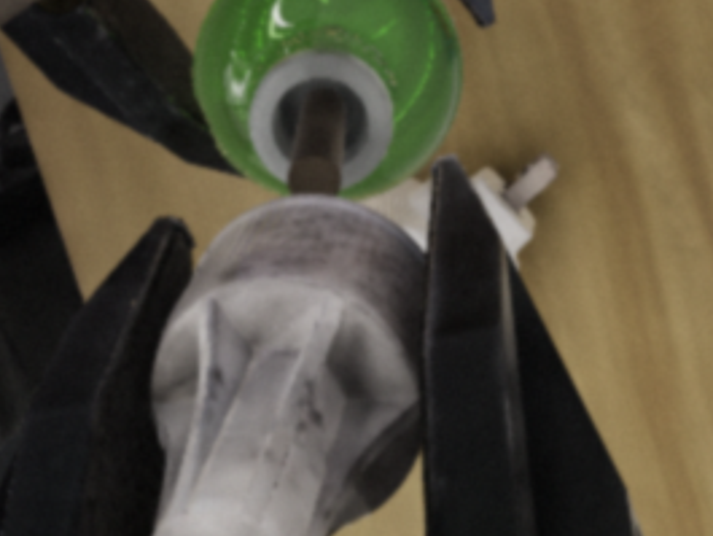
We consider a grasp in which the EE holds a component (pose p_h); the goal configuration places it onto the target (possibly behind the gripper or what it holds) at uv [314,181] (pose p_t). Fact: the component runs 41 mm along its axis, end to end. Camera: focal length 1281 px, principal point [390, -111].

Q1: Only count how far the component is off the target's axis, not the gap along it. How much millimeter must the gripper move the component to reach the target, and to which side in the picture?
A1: 2 mm to the left
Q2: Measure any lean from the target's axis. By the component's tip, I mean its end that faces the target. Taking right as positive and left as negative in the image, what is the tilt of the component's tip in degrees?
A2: 8°
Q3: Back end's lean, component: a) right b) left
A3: b
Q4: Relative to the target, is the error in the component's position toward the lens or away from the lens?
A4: Away from the lens
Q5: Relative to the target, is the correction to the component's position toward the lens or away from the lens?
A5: Toward the lens
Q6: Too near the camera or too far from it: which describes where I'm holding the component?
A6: Too far from it.
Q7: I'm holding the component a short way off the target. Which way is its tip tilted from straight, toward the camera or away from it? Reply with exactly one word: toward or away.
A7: toward
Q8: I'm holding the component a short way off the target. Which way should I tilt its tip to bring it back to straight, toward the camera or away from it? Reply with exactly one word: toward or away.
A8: away
